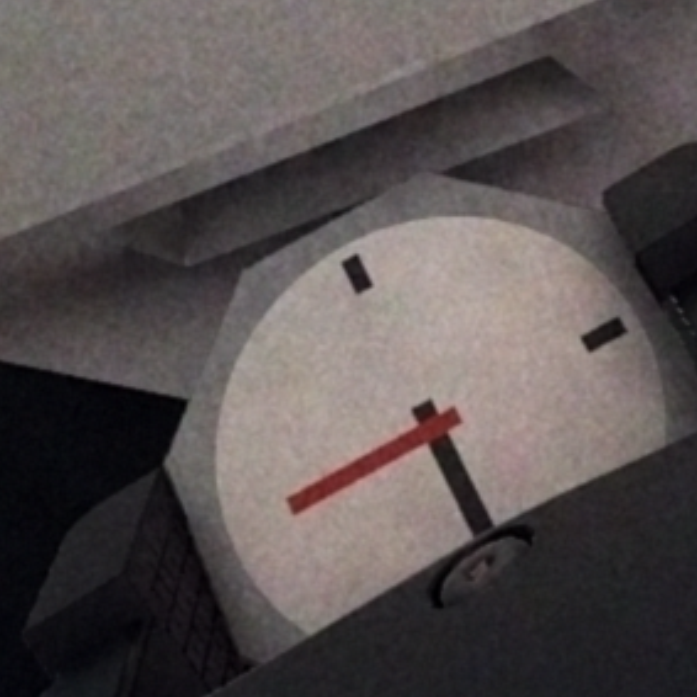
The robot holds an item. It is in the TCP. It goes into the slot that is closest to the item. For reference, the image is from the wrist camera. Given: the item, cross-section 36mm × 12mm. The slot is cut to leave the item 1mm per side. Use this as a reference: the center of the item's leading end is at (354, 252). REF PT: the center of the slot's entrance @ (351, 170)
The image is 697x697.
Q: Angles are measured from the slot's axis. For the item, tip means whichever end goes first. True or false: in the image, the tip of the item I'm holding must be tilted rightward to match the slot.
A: True
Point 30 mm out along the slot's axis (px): (444, 576)
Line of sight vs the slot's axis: 70°
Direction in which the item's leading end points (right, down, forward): [-0.39, -0.72, 0.57]
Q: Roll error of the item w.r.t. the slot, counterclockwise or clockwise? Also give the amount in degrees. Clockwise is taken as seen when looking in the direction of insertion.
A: Clockwise, 13°
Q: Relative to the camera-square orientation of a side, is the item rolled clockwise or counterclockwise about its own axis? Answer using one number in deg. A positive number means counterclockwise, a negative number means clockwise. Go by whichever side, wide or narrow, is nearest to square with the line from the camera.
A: 5
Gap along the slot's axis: 5.1 mm
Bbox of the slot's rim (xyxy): [89, 54, 616, 266]
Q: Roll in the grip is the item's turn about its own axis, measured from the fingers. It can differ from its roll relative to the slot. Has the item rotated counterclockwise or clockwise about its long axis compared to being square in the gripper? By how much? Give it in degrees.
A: Clockwise, 5°
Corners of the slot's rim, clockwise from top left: (89, 235), (548, 54), (616, 104), (187, 266)
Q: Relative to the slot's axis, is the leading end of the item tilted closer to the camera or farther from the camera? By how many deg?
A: Farther, 13°
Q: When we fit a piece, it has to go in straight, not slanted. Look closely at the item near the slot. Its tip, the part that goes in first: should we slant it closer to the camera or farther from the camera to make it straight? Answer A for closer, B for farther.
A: A
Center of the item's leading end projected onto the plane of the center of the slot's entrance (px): (340, 189)
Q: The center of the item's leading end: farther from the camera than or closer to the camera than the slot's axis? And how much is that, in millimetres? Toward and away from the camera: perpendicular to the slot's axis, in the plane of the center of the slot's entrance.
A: Farther, 3.6 mm
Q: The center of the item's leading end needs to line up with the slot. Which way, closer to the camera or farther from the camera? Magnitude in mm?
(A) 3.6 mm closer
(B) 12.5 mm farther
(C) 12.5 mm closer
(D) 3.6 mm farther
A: A
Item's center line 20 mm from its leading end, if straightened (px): (414, 517)
